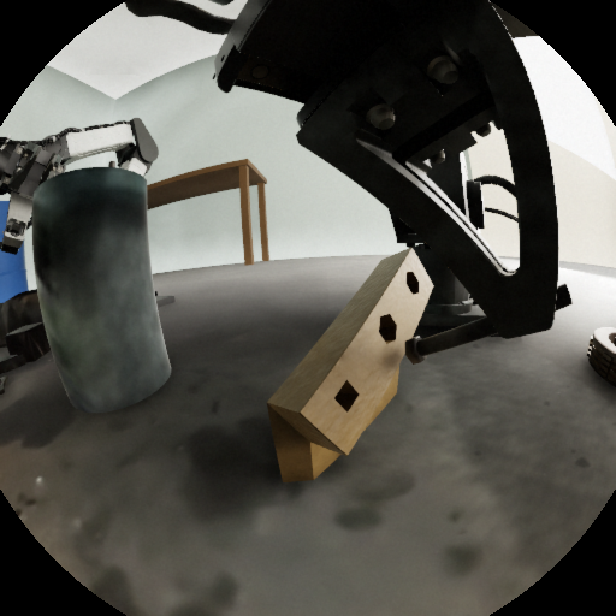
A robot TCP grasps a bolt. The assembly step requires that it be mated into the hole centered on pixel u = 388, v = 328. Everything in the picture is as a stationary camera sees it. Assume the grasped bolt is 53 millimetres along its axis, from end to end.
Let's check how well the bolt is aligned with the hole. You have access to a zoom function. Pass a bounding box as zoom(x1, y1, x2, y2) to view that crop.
zoom(330, 290, 480, 440)
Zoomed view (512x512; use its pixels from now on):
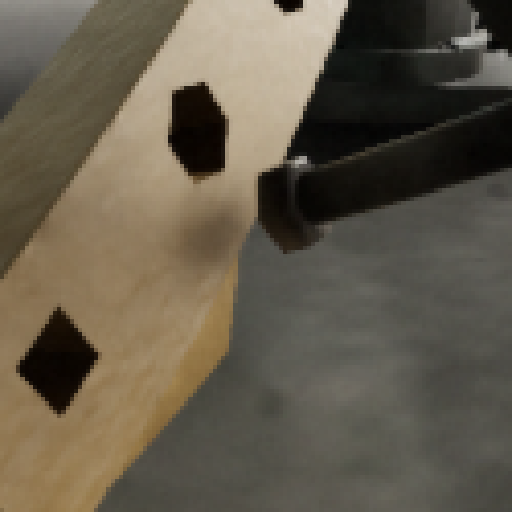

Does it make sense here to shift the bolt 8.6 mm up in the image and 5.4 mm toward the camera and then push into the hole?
No. Tilt the bolt's rear end 8 degrees down in the image, pivoting on its leading end. Then make that move, and slide it straight in.

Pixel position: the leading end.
(277, 208)

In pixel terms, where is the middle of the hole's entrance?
(199, 131)

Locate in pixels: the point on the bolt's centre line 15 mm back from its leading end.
(408, 168)

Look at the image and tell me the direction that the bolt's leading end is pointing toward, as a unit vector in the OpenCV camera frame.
[-0.52, 0.34, 0.79]

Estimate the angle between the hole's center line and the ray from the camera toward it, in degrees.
53

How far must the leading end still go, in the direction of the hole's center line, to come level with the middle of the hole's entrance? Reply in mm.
4.4 mm

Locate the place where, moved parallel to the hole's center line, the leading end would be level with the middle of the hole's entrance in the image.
(241, 212)

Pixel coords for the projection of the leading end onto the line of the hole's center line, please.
(236, 124)
